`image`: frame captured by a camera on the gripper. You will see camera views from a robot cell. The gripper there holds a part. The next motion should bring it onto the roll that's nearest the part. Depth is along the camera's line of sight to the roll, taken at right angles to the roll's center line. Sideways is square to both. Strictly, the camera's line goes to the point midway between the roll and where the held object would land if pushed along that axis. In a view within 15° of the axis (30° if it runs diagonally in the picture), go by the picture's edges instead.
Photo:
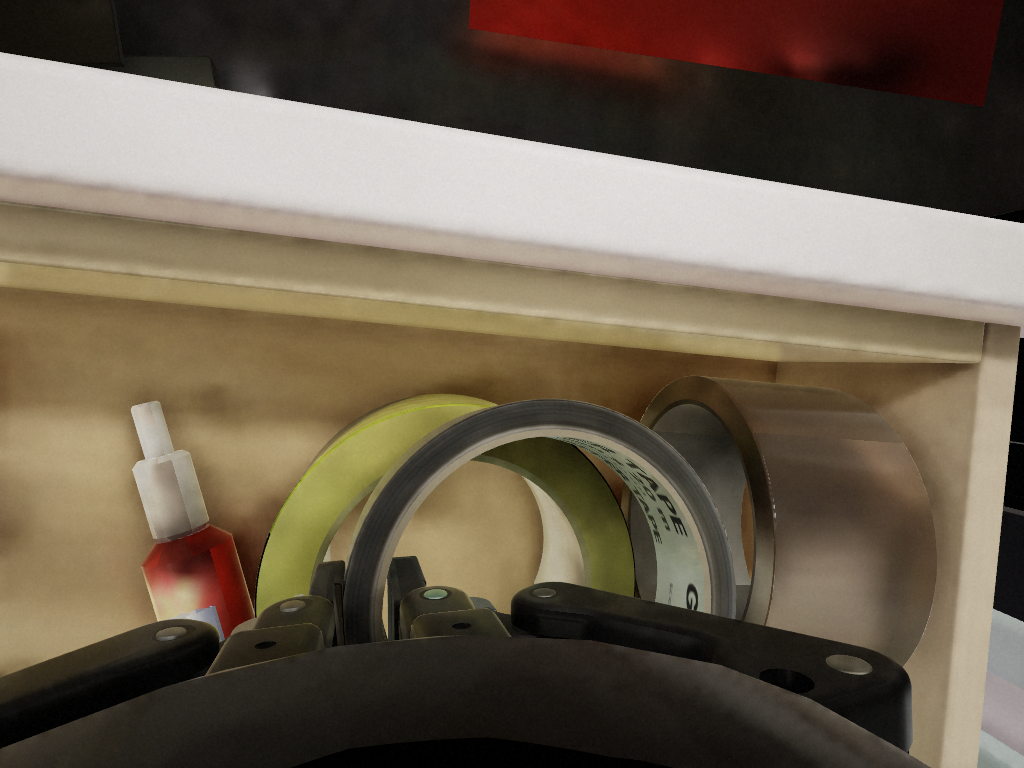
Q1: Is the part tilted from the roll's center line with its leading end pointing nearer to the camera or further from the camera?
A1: Further
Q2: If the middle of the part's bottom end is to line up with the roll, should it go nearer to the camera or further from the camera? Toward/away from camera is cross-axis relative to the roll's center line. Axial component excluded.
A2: Further
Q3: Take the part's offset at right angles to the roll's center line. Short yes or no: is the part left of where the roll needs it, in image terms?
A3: No
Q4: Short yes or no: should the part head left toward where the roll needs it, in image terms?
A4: Yes
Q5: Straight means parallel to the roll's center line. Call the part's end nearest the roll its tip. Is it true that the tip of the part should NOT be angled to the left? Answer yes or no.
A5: yes
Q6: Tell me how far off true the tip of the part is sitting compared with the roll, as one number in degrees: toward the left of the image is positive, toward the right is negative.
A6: 4°
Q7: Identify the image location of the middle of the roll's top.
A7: (456, 594)
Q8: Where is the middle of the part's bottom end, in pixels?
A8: (525, 579)
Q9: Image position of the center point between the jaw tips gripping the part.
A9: (366, 600)
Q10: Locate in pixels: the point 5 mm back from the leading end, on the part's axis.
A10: (530, 583)
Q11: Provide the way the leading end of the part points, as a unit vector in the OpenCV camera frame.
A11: [-0.23, 0.08, 0.97]
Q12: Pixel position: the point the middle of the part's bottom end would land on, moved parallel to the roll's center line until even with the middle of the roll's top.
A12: (514, 560)
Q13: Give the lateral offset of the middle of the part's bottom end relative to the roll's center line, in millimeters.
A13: 18.8 mm
